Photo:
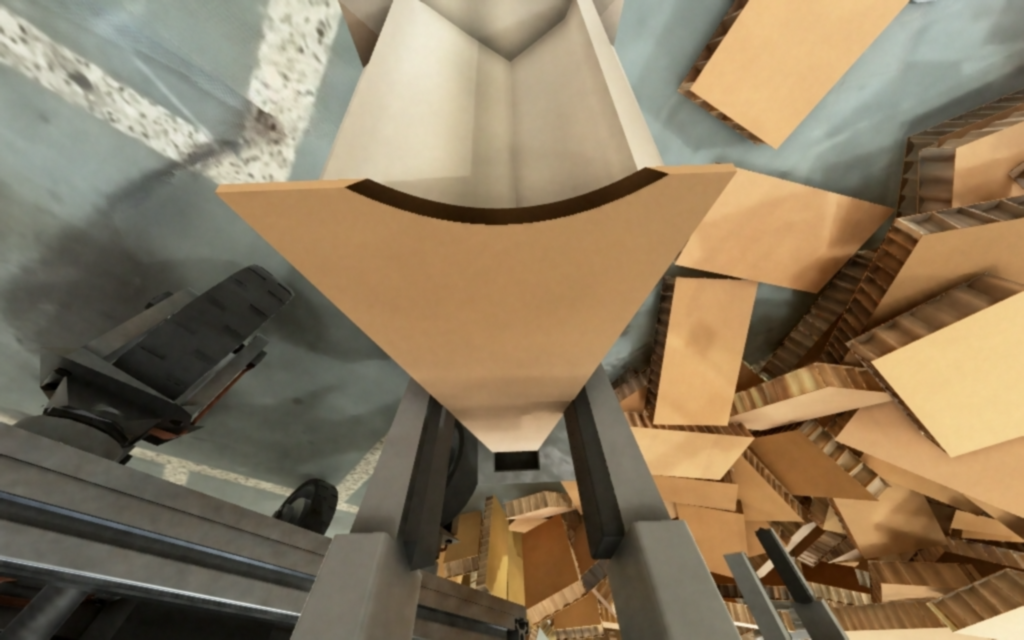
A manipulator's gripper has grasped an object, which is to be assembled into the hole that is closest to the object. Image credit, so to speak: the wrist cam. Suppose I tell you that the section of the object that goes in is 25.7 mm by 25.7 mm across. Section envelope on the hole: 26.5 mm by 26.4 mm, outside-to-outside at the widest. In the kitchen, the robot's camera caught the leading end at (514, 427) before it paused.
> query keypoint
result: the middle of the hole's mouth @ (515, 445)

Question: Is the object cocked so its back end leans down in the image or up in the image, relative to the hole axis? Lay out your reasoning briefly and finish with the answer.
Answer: Leading end at (514, 427)
50 mm back along its center line: (512, 411)
If it were straight, that would be at (513, 420)
The difference has a component of 9.5 px up in the image
At about 2.37 px/mm, that's 9.5 / 2.37 = 4.0 mm
Its back end leans asin(4.0 / 50) = 5° that way, so its leading end points down in the image
=> up
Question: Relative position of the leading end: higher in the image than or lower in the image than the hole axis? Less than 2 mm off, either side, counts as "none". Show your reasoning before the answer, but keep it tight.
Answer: Leading end at (514, 427), hole at (515, 445)
Gap along the axis ≈ 1.4 mm
Pushed straight in, it lands at (514, 427)
Its miss has a component of 18.1 px up in the image
Scale that way ≈ 1.82 px/mm
Offset = 18.1 / 1.82 = 9.9 mm
=> higher
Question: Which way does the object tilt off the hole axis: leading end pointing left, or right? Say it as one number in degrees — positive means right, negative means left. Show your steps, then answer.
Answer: Leading end at (514, 427)
50 mm back along its center line: (512, 411)
If it were straight, that would be at (513, 420)
The difference has a component of 1.2 px left
At about 2.27 px/mm, that's 1.2 / 2.27 = 0.5 mm
Its back end leans asin(0.5 / 50) = 1° that way, so its leading end points right
=> +1
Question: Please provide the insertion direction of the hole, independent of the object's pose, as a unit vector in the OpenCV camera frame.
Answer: [0.01, 0.39, 0.92]
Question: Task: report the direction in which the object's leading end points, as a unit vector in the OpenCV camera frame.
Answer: [0.02, 0.47, 0.88]
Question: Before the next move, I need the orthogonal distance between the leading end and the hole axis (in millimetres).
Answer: 10.0 mm
